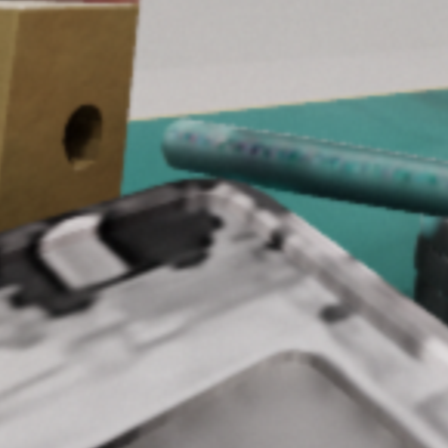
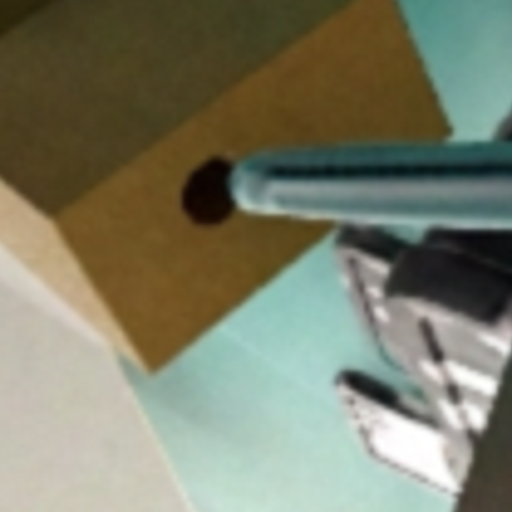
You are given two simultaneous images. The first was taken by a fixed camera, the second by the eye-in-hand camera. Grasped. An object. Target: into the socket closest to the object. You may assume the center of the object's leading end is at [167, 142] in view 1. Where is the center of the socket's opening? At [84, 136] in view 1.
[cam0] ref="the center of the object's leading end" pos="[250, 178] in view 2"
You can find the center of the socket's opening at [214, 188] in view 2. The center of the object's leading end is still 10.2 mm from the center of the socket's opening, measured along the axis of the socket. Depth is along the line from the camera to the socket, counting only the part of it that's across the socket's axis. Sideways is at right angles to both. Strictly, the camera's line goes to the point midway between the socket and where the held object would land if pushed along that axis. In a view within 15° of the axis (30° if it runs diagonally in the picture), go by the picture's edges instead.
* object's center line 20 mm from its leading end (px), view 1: [305, 165]
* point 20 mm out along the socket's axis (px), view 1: [208, 145]
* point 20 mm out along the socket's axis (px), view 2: [314, 245]
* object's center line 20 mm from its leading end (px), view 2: [359, 181]
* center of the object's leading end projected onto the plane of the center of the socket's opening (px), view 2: [202, 151]
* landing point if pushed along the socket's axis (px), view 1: [107, 137]
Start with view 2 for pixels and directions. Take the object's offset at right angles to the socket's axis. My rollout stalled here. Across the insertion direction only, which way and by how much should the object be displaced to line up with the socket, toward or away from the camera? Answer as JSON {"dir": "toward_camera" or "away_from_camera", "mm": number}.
{"dir": "away_from_camera", "mm": 3.8}
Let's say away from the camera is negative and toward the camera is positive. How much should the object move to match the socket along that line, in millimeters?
-3.8 mm
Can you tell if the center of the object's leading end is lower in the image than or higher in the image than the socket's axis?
higher
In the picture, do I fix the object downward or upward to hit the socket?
Fix it downward in the picture.
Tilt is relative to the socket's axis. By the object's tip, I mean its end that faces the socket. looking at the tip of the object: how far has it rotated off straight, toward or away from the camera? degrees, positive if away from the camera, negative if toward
+9°
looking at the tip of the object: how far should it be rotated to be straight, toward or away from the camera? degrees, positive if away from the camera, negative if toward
-9°
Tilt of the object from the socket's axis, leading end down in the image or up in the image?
down
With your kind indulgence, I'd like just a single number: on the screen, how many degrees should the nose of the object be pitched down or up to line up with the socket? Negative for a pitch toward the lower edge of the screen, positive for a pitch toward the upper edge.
+13°
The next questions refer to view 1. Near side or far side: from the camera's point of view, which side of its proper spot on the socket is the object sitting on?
Far side
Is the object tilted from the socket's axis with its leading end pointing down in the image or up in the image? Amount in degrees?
up, 5°
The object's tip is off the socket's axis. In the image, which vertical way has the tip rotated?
Up
